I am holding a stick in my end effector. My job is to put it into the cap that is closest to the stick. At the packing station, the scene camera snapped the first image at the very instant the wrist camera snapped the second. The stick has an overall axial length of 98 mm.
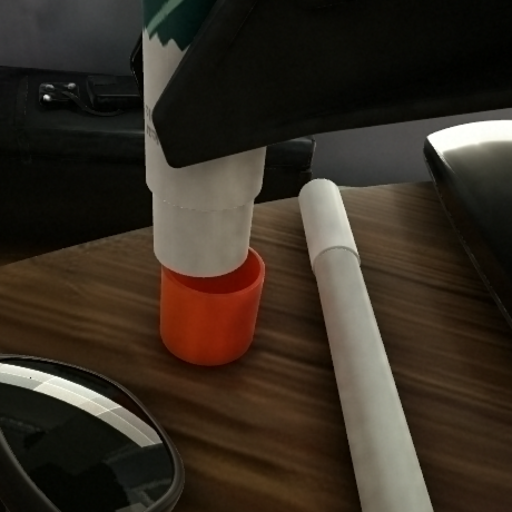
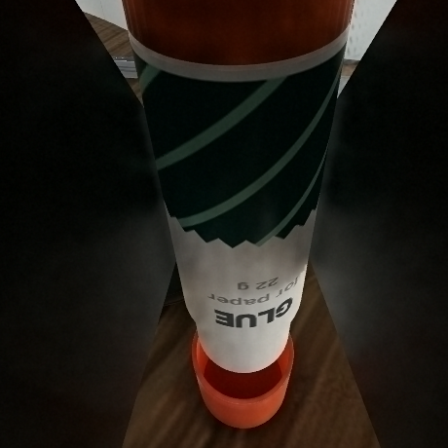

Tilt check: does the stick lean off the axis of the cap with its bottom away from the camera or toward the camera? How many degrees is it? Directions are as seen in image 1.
1 deg away
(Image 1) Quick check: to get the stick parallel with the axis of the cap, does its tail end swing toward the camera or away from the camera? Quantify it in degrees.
1 deg away
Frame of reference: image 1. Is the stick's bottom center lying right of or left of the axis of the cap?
Left
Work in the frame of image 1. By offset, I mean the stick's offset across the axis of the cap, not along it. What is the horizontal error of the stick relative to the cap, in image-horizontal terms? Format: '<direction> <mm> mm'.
left 4 mm
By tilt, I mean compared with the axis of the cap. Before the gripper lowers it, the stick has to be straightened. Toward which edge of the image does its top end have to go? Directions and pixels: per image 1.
Right
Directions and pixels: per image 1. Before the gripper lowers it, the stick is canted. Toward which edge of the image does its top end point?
Left
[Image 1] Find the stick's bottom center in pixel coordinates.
(201, 247)
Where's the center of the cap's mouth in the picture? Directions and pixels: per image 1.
(214, 263)
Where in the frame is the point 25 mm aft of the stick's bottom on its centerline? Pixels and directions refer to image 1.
(205, 157)
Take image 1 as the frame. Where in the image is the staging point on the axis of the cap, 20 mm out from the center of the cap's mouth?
(221, 196)
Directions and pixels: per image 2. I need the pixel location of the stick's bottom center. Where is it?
(243, 325)
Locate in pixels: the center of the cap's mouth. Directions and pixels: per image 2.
(242, 347)
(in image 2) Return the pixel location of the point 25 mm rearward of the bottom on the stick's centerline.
(242, 271)
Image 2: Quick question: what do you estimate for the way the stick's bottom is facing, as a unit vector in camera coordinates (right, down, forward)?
[0.04, 0.73, 0.68]
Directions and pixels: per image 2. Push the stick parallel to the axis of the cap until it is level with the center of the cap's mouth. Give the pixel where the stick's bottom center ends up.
(243, 333)
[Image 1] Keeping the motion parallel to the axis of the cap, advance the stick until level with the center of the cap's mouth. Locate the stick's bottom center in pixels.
(199, 264)
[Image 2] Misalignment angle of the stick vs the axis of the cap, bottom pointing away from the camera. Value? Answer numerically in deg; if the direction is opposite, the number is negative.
-2
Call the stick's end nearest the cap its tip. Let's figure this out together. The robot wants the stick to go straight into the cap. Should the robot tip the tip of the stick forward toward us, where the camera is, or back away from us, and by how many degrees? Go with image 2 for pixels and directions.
Back away from us, 2 degrees.
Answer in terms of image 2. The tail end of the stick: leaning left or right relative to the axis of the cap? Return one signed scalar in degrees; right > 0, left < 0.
0
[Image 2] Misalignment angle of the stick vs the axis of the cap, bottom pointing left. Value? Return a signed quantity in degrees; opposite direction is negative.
0
